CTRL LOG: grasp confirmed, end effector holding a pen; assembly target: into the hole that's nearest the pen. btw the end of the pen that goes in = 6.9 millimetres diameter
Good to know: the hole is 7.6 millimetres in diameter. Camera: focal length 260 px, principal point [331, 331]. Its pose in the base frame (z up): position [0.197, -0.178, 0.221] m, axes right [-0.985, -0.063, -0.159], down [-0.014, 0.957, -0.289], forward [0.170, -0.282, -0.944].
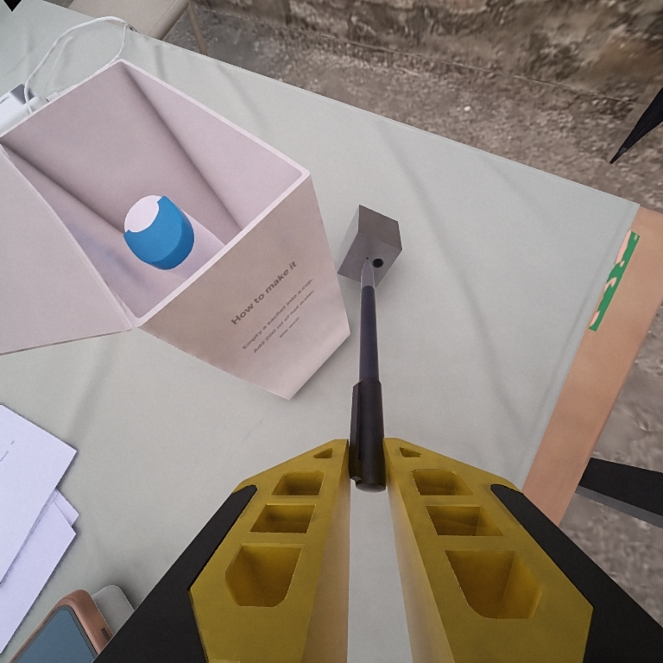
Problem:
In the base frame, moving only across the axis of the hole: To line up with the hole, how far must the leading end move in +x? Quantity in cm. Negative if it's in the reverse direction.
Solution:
-0.76
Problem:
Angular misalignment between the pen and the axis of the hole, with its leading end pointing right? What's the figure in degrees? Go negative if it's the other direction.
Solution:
-0.4
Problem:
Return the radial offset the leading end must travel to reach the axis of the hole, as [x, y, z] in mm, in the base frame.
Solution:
[-7.6, 2.2, -5.7]
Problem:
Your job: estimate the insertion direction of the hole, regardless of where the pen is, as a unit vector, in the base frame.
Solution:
[0.03, -0.91, -0.40]
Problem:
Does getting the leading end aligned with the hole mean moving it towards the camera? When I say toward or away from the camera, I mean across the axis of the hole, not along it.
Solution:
no
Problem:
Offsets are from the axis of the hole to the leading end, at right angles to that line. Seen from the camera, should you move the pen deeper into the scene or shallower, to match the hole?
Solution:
Deeper
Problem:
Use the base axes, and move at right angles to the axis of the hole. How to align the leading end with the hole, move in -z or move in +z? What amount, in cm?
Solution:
-z, 0.57 cm
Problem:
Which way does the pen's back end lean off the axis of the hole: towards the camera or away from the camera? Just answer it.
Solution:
towards
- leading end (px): [367, 257]
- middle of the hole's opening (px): [377, 263]
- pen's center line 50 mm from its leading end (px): [367, 300]
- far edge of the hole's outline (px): [377, 267]
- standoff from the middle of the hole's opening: 0.12 cm
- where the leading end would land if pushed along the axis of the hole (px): [367, 256]
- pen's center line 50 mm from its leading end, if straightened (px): [367, 305]
